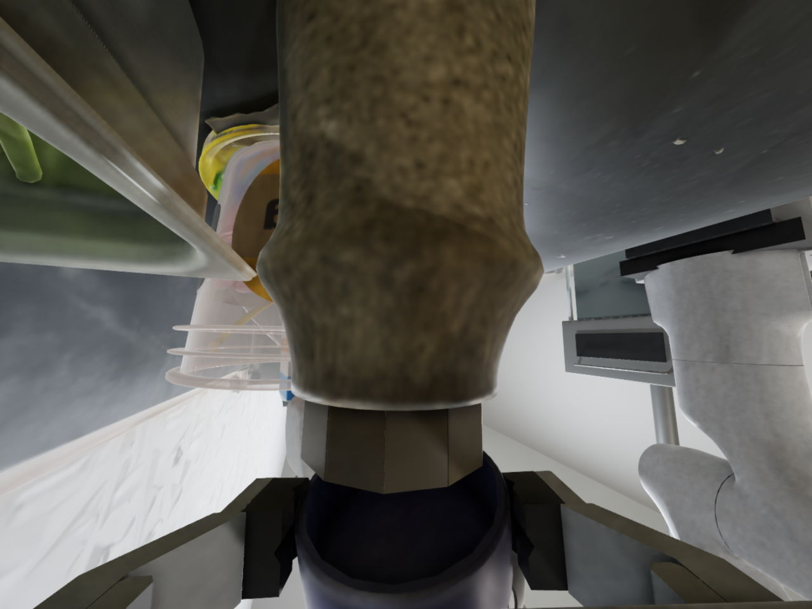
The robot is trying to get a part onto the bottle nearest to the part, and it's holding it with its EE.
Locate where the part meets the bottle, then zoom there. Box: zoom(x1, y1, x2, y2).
zoom(200, 209, 600, 609)
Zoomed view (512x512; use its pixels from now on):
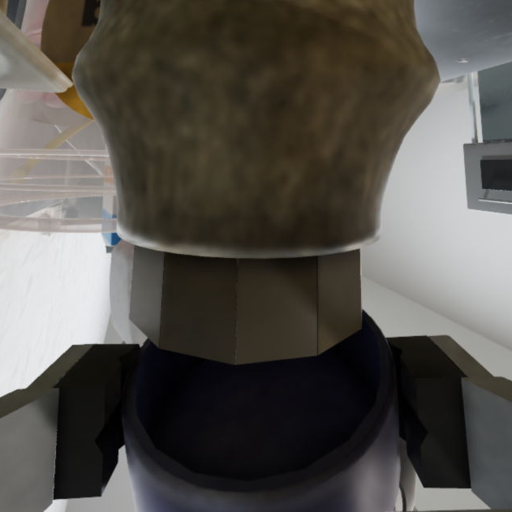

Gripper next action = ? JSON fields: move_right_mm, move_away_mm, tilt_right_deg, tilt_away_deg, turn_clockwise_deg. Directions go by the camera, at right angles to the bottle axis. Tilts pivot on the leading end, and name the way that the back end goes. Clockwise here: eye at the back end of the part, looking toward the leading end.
{"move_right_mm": -2.3, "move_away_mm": -0.1, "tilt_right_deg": -7, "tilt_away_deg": -11, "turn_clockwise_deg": 0}

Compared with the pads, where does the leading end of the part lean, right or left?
left
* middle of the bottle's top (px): (249, 296)
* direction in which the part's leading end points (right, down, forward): [-0.09, -0.99, -0.05]
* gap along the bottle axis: 10.0 mm
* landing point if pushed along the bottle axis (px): (259, 296)
